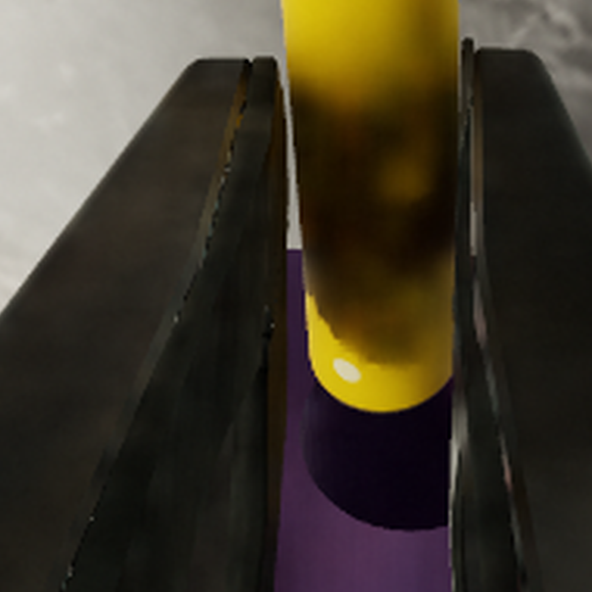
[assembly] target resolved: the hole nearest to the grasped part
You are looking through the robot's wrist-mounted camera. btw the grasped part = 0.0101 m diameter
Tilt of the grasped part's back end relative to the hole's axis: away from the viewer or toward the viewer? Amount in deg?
away, 2 degrees
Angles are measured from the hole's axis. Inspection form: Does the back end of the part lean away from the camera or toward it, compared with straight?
The back end leans 2° away from the camera.
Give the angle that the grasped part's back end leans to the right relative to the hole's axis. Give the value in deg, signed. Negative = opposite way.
0
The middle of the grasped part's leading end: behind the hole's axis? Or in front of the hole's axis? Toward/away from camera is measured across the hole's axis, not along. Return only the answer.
behind
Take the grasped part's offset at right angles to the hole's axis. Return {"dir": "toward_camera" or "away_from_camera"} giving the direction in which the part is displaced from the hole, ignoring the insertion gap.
{"dir": "away_from_camera"}
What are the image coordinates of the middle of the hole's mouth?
(411, 426)
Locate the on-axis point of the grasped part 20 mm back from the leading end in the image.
(376, 151)
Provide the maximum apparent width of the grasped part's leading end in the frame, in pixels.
148 px
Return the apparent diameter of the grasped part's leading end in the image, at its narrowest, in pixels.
124 px
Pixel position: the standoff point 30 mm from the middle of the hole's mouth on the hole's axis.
(404, 114)
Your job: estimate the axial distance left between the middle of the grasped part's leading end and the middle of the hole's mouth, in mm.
2.4 mm
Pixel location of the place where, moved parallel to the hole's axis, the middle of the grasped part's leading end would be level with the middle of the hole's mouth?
(386, 380)
